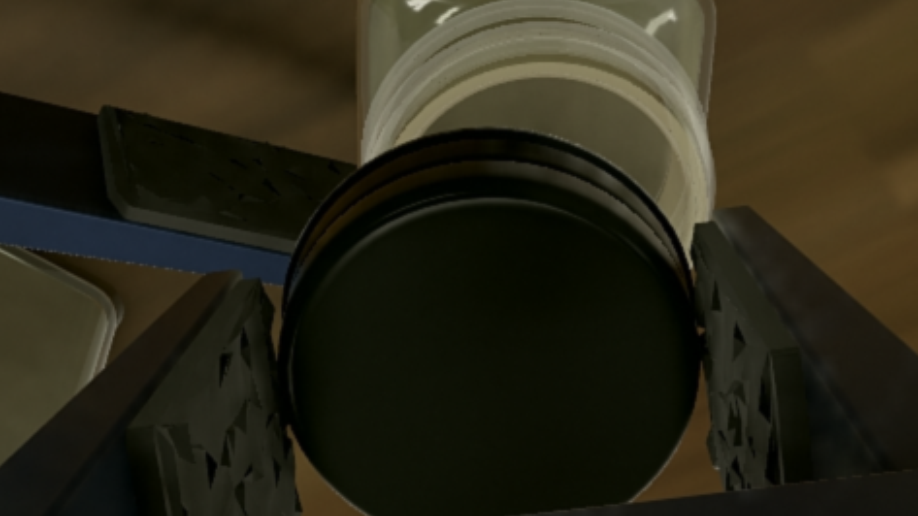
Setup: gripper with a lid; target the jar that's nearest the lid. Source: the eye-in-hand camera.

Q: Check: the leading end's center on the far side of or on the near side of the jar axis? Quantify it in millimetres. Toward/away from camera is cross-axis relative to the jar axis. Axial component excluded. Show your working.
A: Leading end at [489, 319], jar at [541, 217]
Gap along the axis ≈ 12.3 mm
Pushed straight on, it lands at [485, 258]
Its miss has a component of 36.3 px to the far side
Scale that way ≈ 8.26 px/mm
Offset = 36.3 / 8.26 = 4.4 mm
Answer: 4.4 mm to the far side

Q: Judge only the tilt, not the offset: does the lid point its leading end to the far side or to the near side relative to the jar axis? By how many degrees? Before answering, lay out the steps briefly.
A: If it were straight, the lid would be seen about 32° from end-on
It's seen about 27° from end-on
Its back end leans 32 - 27 = 5° to the near side, so its leading end points to the far side
Answer: 5° to the far side
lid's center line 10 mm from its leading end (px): [489, 366]
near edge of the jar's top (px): [529, 58]
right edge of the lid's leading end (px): [695, 303]
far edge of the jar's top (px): [552, 359]
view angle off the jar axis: 29°
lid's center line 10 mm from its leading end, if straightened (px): [492, 374]
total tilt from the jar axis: 5°
